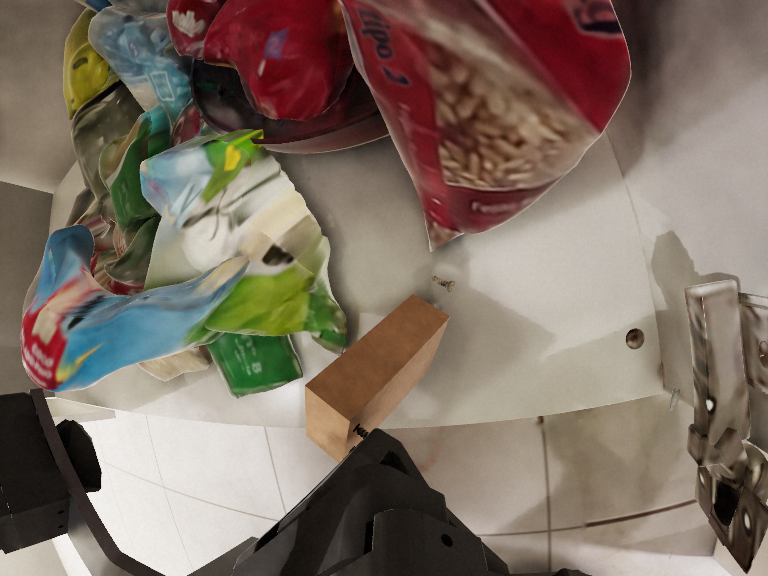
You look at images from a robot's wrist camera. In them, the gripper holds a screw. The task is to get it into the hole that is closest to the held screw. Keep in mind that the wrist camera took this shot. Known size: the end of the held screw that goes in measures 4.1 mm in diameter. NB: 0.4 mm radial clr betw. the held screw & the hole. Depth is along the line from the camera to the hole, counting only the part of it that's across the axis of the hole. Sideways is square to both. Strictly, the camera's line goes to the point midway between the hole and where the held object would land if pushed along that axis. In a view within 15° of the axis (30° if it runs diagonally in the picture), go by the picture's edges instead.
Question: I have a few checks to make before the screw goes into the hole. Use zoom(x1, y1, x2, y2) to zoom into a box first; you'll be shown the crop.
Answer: zoom(300, 380, 400, 480)
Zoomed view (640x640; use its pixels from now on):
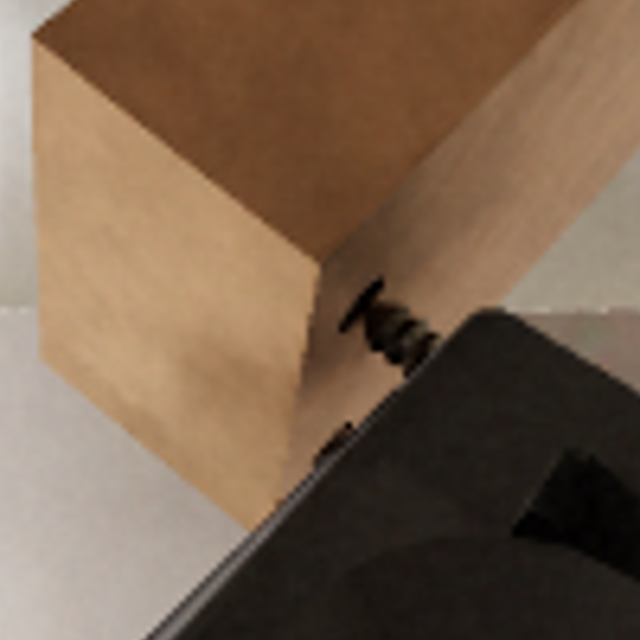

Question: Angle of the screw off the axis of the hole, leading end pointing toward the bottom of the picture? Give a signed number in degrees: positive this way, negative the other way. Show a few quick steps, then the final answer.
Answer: Leading end at x=367, y=310
10 mm back along its center line: x=479, y=398
If it were straight, that would be at x=481, y=396
The difference has a component of 3.4 px toward the bottom of the picture
At about 14.48 px/mm, that's 3.4 / 14.48 = 0.2 mm
Its rear end leans asin(0.2 / 10) = 1° that way, so its leading end points toward the top of the picture
Final answer: -1

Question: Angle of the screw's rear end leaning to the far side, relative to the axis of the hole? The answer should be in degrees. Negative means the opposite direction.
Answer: 0

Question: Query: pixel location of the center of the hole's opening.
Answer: x=362, y=305

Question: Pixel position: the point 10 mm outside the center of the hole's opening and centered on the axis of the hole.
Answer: x=477, y=391

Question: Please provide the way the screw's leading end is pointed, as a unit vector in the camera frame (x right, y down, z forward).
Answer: [-0.78, -0.50, 0.38]

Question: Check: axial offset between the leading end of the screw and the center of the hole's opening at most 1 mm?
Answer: Yes

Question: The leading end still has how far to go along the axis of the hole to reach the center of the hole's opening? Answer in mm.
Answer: 0.1 mm

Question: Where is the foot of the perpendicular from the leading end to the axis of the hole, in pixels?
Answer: x=363, y=306

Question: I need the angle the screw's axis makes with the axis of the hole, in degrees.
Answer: 1

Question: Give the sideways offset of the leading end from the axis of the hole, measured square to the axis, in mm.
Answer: 1.6
